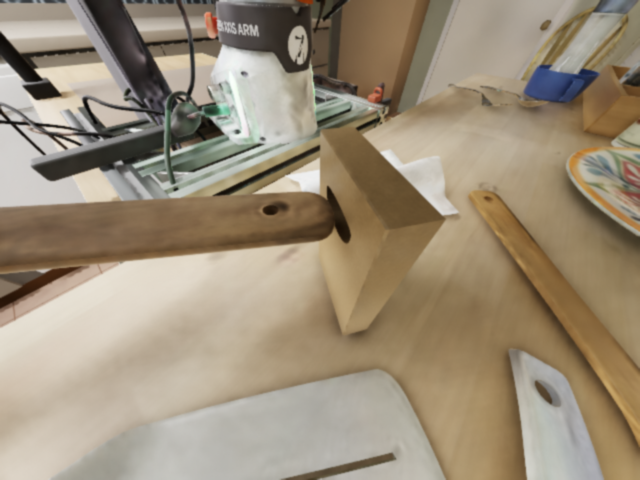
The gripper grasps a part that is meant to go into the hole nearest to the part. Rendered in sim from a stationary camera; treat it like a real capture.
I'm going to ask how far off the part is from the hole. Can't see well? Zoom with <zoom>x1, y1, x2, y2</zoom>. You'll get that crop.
<zoom>30, 70, 410, 450</zoom>
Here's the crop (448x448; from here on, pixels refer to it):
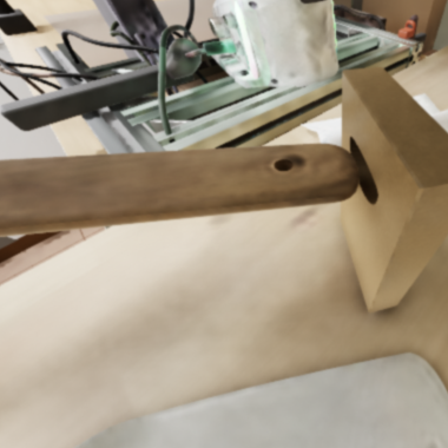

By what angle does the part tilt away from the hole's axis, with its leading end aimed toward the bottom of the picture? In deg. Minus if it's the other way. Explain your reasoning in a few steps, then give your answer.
Leading end at (353, 171)
50 mm back along its center line: (197, 183)
If it were straight, that would be at (205, 195)
The difference has a component of 12.6 px toward the top of the picture
At about 3.22 px/mm, that's 12.6 / 3.22 = 3.9 mm
Its back end leans asin(3.9 / 50) = 4° that way, so its leading end points toward the bottom of the picture
Final answer: 4

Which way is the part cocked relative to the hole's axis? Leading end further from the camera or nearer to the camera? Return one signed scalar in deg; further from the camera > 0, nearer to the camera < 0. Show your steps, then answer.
Leading end at (353, 171)
50 mm back along its center line: (197, 183)
If it were straight, that would be at (205, 195)
The difference has a component of 6.4 px nearer to the camera
At about 1.39 px/mm, that's 6.4 / 1.39 = 4.6 mm
Its back end leans asin(4.6 / 50) = 5° that way, so its leading end points further from the camera
Final answer: 5

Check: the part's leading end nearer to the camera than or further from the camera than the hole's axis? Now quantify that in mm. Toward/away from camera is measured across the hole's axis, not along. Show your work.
Leading end at (353, 171), hole at (361, 171)
Gap along the axis ≈ 2.9 mm
Pushed straight in, it lands at (360, 170)
Its miss has a component of 0.3 px further from the camera
Scale that way ≈ 0.76 px/mm
Offset = 0.3 / 0.76 = 0.4 mm
Final answer: further, 0.4 mm
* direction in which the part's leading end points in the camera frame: [0.96, -0.11, 0.27]
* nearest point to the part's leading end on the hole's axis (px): (353, 173)
